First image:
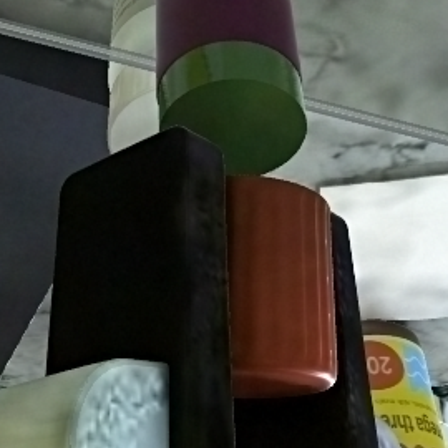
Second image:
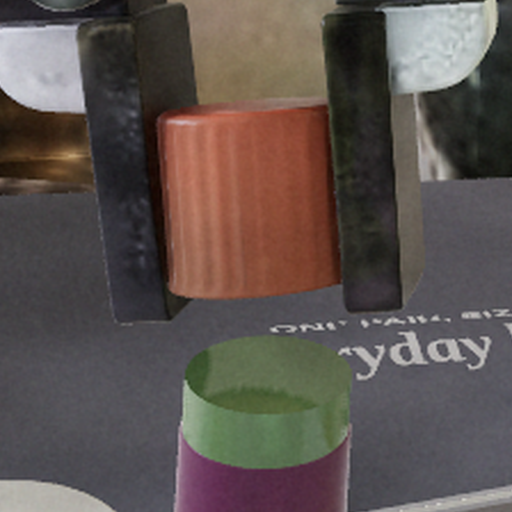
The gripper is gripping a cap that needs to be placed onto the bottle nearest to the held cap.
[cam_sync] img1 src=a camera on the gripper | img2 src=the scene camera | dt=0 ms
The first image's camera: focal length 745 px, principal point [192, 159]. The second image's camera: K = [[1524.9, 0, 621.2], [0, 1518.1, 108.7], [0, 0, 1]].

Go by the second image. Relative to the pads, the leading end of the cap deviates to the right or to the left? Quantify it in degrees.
0°
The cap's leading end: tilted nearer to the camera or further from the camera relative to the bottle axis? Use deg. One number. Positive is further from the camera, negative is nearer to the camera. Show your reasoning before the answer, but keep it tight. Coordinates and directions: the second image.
If it were straight, the cap would be seen about 65° from end-on
It's seen about 80° from end-on
Its back end leans 80 - 65 = 15° further from the camera, so its leading end points nearer to the camera
Answer: -15
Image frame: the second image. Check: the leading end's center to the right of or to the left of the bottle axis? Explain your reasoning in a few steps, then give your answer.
Leading end at [268, 279], bottle at [269, 372]
Gap along the axis ≈ 12.3 mm
Pushed straight on, it lands at [263, 367]
Its miss has a component of 6.4 px to the left
Scale that way ≈ 8.12 px/mm
Offset = 6.4 / 8.12 = 0.8 mm
Answer: Left
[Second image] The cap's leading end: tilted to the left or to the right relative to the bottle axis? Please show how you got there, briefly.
Leading end at [268, 279]
20 mm back along its center line: [257, 120]
If it were straight, that would be at [276, 128]
The difference has a component of 20.7 px to the left
At about 8.44 px/mm, that's 20.7 / 8.44 = 2.5 mm
Its back end leans asin(2.5 / 20) = 7° that way, so its leading end points to the right
Answer: Right
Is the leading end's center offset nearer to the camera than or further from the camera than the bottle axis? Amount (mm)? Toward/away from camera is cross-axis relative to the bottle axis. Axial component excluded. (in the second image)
Further, 1.3 mm
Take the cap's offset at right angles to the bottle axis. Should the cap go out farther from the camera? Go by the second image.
No
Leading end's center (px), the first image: [236, 211]
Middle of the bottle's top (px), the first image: [232, 133]
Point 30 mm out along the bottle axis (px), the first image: [247, 328]
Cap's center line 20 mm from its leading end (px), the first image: [234, 369]
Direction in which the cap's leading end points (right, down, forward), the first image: [0.04, -0.90, 0.43]
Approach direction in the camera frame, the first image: [-0.02, -0.75, 0.66]
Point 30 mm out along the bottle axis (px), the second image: [282, 150]
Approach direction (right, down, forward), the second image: [-0.12, 0.94, 0.30]
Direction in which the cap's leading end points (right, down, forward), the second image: [0.05, 1.00, 0.09]
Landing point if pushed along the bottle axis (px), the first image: [231, 141]
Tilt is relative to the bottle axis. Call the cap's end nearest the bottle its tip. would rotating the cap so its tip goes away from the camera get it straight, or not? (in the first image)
yes
